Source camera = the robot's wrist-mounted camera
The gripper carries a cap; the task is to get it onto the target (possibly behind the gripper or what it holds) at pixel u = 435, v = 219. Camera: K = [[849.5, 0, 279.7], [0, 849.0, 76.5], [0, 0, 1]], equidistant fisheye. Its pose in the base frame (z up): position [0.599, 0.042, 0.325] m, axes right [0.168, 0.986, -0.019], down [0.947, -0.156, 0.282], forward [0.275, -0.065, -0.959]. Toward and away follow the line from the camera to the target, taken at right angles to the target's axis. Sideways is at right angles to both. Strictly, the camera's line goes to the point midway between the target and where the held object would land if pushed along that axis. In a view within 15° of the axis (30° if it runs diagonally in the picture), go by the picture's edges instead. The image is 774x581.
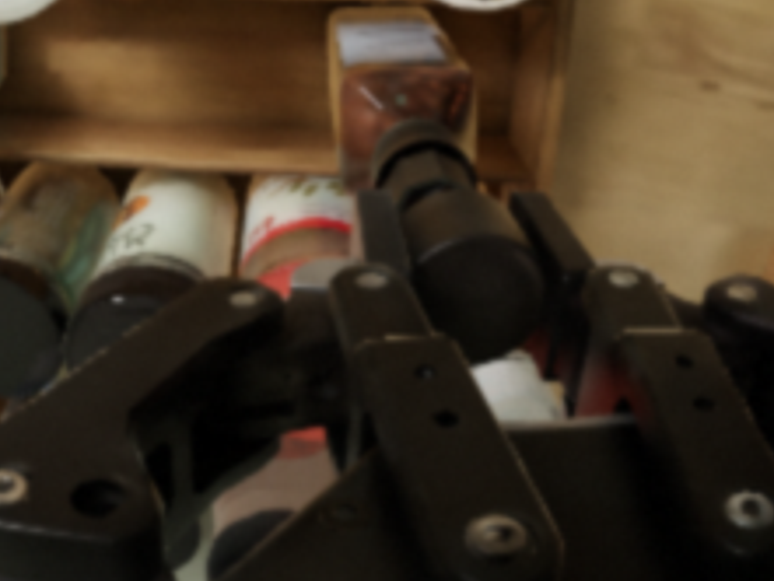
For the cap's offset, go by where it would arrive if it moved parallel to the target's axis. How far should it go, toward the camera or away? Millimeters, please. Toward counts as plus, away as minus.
-7.9 mm
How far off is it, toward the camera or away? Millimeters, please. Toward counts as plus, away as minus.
+7.9 mm
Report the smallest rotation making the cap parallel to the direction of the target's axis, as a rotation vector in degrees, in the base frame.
[0, 0, 0]
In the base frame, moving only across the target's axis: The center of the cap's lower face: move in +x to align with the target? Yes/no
yes
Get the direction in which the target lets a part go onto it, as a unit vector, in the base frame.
[0.00, 0.00, -1.00]
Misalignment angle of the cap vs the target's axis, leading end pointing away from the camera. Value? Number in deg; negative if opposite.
0
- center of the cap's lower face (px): (453, 251)
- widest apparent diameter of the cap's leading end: 136 px
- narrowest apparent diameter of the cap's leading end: 117 px
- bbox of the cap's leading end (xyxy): [386, 188, 519, 309]
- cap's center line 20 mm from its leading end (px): (473, 305)
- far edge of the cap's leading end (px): (471, 305)
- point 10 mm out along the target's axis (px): (442, 239)
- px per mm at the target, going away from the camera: 3.9
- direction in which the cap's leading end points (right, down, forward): [0.02, -0.27, 0.96]
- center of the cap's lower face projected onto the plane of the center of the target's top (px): (431, 187)
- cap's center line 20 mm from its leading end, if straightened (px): (472, 306)
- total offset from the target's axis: 8.1 mm
